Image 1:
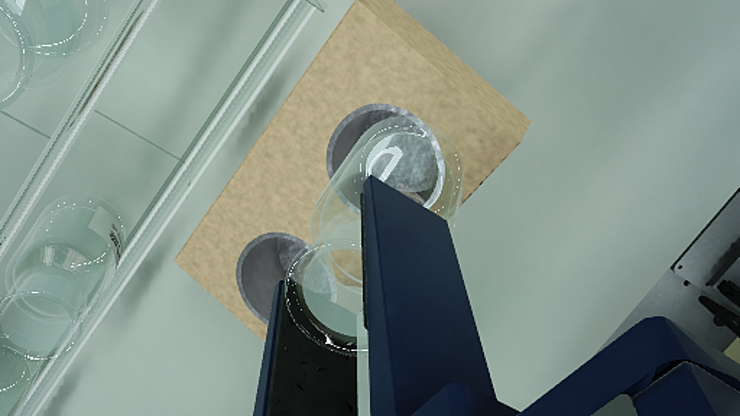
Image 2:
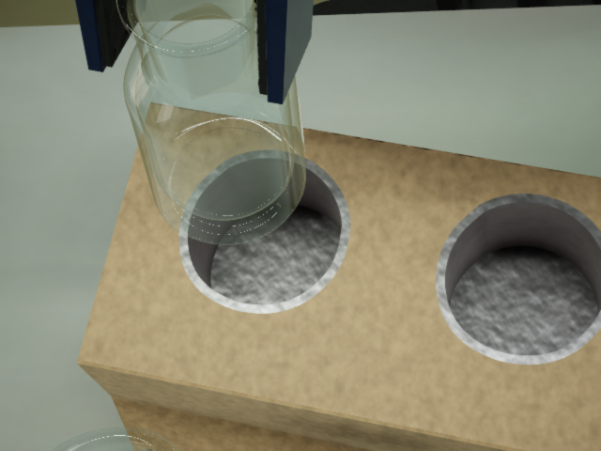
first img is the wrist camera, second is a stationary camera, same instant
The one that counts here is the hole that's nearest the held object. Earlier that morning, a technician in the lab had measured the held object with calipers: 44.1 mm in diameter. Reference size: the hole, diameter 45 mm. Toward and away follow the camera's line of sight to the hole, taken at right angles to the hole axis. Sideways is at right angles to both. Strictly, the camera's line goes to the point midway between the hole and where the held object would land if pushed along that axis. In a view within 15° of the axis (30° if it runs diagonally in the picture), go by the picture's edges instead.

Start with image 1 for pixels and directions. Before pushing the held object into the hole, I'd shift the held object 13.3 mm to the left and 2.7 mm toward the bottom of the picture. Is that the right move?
No. Tilt the held object's tail end 6° to the left and 7° toward the top of the picture, pivoting on its leading end. Then make that move, and guide it straight in.
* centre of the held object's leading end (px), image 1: [406, 170]
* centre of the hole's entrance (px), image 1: [383, 165]
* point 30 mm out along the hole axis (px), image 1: [359, 186]
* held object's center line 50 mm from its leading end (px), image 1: [379, 231]
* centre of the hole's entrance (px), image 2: [263, 231]
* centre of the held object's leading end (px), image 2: [229, 179]
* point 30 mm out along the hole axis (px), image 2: [247, 194]
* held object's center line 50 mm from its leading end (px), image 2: [209, 83]
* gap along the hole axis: 13.6 mm
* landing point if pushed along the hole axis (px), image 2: [236, 196]
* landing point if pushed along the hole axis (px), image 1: [415, 162]
